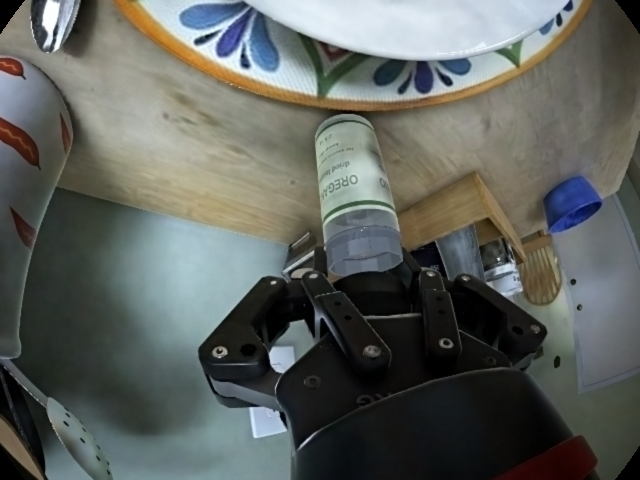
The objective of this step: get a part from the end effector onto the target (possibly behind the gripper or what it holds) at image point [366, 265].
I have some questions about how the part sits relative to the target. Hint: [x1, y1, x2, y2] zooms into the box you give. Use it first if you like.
[290, 190, 450, 350]
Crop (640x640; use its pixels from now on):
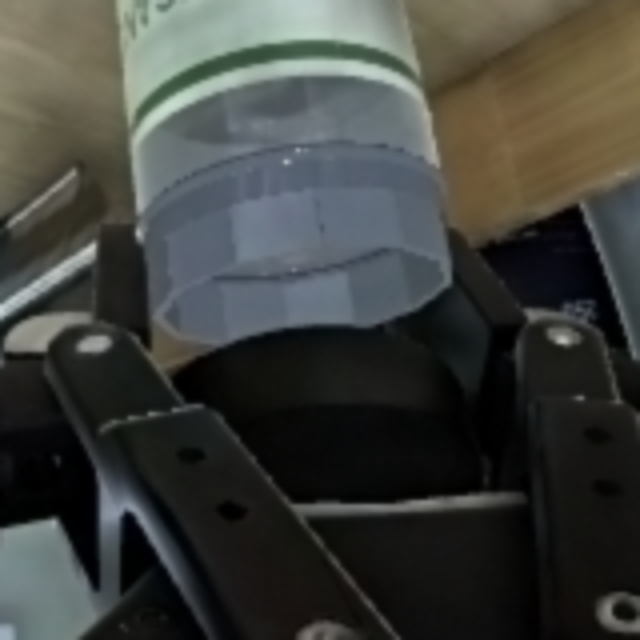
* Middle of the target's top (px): (305, 301)
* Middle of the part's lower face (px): (300, 442)
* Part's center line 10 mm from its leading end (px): (310, 497)
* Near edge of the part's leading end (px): (279, 327)
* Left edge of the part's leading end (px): (133, 469)
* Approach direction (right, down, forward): [-0.09, -0.91, 0.41]
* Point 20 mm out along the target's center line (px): (325, 436)
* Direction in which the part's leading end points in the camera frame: [-0.02, -0.62, 0.78]
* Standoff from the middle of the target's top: 18.9 mm
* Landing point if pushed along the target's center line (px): (284, 321)
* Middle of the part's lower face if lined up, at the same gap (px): (324, 428)
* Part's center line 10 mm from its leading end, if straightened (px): (309, 508)
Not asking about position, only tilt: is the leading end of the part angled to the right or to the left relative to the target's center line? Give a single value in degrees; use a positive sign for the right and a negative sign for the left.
-2
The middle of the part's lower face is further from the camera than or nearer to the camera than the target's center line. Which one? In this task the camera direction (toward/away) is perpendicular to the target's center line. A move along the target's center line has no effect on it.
Further
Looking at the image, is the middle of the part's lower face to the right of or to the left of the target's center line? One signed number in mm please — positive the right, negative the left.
-3.6
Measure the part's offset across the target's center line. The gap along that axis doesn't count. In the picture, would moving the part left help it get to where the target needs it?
No
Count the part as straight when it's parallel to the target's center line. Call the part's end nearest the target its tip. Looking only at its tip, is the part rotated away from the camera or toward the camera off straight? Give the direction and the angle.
Away from the camera, 28°
